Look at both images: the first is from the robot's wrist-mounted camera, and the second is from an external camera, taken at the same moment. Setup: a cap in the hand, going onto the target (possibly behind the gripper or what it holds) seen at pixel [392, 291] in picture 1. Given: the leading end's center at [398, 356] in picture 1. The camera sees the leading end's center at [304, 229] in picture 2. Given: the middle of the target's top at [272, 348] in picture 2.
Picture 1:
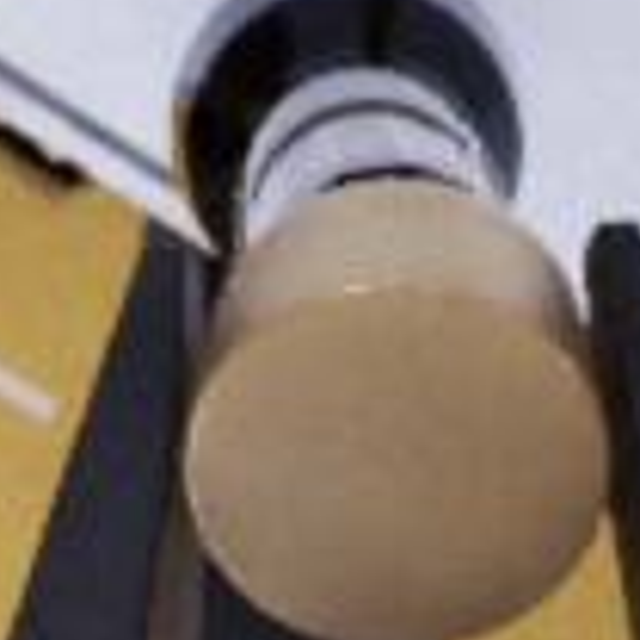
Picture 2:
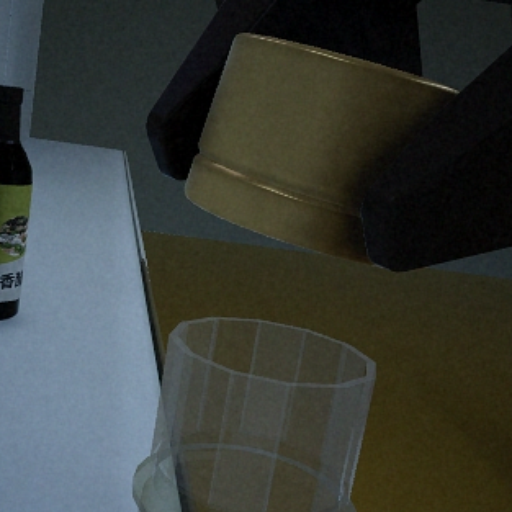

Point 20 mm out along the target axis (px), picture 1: [415, 355]
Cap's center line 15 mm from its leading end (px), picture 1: [403, 431]
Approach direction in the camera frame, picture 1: [-0.15, -0.18, 0.97]
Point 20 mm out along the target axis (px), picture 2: [296, 222]
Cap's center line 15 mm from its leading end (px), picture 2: [336, 129]
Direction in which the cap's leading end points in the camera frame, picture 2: [-0.27, 0.93, 0.25]
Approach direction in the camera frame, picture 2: [-0.14, 0.96, 0.25]
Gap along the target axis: 19.3 mm
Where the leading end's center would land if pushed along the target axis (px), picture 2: [281, 352]
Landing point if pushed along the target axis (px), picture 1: [378, 293]

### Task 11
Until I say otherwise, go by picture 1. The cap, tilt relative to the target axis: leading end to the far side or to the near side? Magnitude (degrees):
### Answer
3.6 degrees to the near side

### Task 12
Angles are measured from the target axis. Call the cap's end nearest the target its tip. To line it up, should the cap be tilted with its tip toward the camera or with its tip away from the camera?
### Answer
Tilt it 3.6° with its tip away from the camera.

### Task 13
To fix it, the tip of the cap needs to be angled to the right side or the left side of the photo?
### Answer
It needs to be angled to the left side.

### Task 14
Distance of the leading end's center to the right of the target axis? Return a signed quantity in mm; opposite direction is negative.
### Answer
-1.6

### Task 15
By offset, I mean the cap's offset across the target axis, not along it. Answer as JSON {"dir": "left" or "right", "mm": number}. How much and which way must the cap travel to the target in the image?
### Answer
{"dir": "right", "mm": 1.6}
